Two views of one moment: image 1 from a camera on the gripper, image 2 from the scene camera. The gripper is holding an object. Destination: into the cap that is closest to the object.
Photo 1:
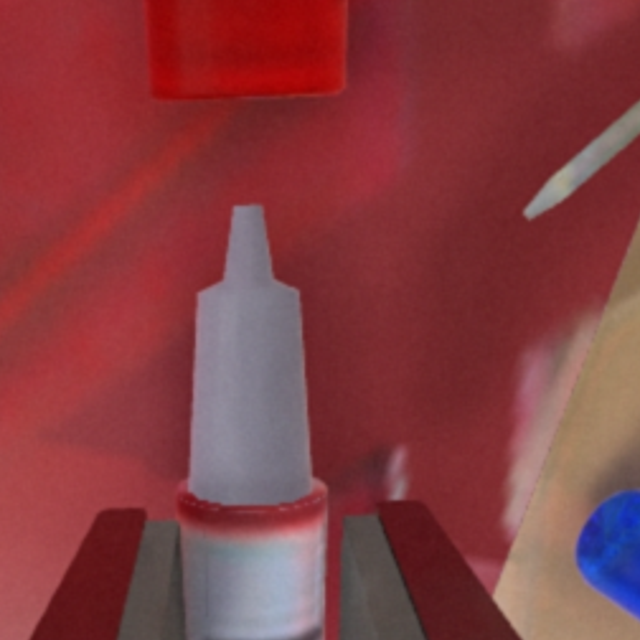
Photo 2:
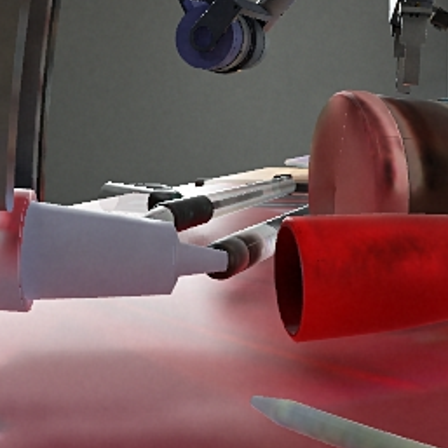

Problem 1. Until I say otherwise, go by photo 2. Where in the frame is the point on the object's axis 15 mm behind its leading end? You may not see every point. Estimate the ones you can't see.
(105, 255)

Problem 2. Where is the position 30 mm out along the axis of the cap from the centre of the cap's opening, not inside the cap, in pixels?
(48, 290)

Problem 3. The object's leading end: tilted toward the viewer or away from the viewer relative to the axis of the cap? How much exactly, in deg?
toward, 1 degree

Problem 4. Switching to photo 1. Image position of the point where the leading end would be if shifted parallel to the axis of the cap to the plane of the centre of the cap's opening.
(246, 98)

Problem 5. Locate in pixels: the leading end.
(248, 205)

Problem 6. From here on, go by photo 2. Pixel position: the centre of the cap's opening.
(287, 279)

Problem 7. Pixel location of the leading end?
(226, 261)

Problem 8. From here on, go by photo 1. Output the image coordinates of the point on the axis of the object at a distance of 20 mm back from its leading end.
(248, 442)

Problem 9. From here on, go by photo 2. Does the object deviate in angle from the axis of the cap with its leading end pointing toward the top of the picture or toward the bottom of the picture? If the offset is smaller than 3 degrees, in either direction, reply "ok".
down

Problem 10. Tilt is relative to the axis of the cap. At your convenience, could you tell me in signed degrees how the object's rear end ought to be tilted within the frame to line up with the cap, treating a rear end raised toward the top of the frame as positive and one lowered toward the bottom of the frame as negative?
-5°

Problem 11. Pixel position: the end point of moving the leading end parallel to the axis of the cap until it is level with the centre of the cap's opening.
(286, 258)

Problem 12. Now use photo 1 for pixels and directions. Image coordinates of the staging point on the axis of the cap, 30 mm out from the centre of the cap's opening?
(253, 450)

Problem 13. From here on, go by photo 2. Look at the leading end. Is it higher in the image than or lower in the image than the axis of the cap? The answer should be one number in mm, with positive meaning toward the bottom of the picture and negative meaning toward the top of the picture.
-3

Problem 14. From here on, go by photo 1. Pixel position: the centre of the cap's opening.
(247, 98)

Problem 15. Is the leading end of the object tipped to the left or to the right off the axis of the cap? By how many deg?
right, 1 degree
